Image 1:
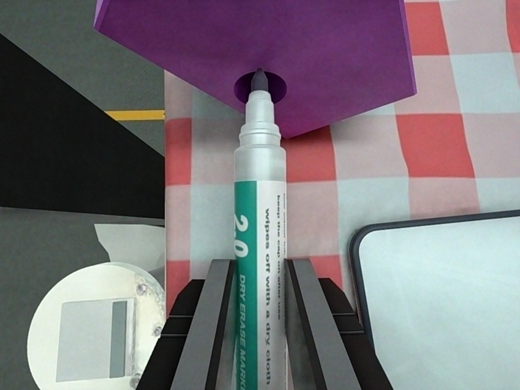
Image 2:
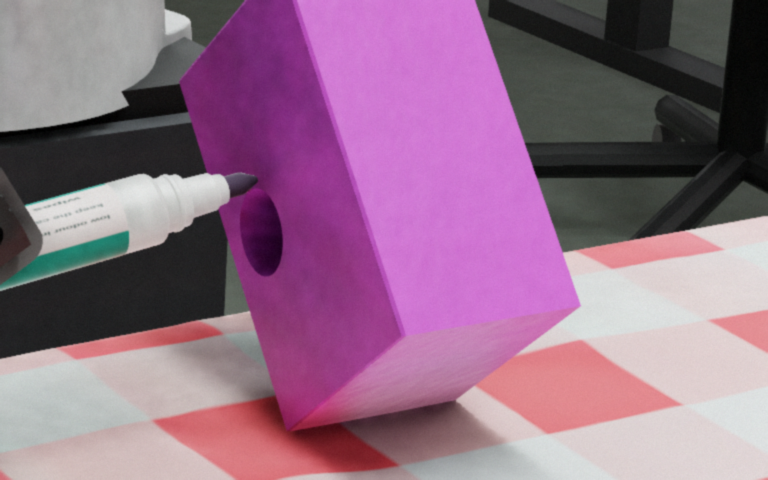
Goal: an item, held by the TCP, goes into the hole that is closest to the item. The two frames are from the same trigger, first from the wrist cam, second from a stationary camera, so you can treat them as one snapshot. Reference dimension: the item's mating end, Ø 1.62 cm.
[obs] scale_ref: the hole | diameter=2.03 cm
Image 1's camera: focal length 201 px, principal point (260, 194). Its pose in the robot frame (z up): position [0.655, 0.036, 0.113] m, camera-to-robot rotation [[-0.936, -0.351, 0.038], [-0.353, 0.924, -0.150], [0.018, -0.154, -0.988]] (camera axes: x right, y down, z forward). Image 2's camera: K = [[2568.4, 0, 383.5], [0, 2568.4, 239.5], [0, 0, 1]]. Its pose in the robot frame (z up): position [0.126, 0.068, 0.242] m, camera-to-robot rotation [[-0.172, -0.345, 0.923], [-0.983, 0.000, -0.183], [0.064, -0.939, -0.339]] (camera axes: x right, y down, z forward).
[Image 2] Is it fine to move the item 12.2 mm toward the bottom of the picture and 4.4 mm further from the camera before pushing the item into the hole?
No. Tilt the item's back end 8 degrees toward the top of the picture and 3 degrees nearer to the camera, pivoting on its leading end. Then make that move, and slide it straight in.
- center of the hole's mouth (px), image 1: (260, 91)
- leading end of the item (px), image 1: (259, 68)
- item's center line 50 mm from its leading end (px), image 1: (260, 226)
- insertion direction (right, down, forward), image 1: [-0.01, -0.99, 0.15]
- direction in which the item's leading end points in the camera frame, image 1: [0.00, -1.00, 0.01]
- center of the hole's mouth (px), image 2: (261, 232)
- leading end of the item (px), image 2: (256, 179)
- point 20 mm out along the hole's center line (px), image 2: (182, 243)
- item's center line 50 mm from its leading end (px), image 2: (55, 235)
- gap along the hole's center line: 1.5 mm
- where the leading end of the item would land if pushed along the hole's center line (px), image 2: (262, 178)
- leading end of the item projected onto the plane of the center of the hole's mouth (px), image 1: (259, 64)
